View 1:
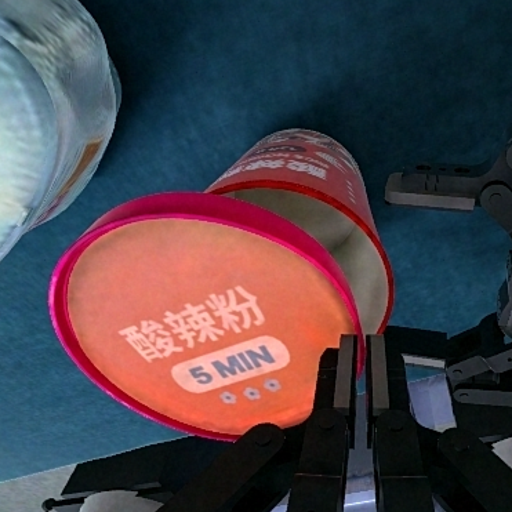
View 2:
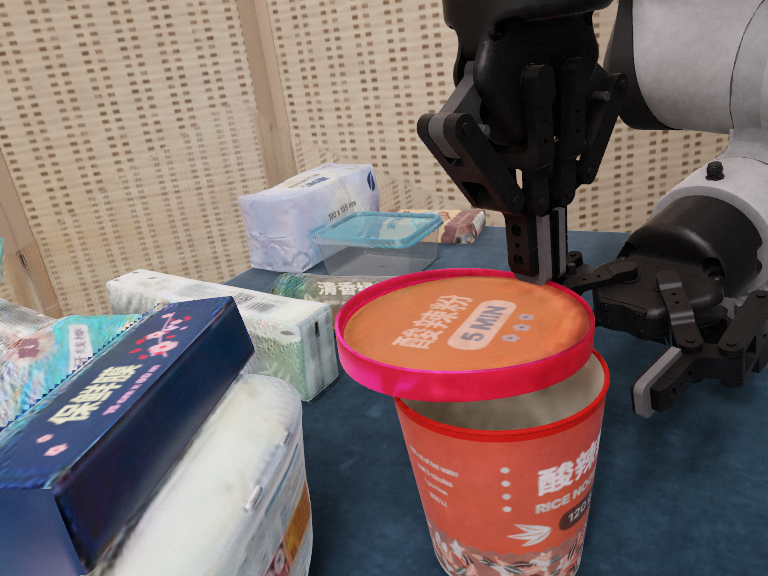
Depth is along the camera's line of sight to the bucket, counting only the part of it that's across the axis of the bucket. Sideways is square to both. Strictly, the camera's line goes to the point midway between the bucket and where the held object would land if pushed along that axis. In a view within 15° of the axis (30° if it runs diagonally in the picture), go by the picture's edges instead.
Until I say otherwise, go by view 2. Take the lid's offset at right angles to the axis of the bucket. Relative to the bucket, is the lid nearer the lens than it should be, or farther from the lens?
Nearer
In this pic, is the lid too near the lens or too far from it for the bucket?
Too near
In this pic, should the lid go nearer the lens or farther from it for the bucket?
Farther
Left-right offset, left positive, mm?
15 mm
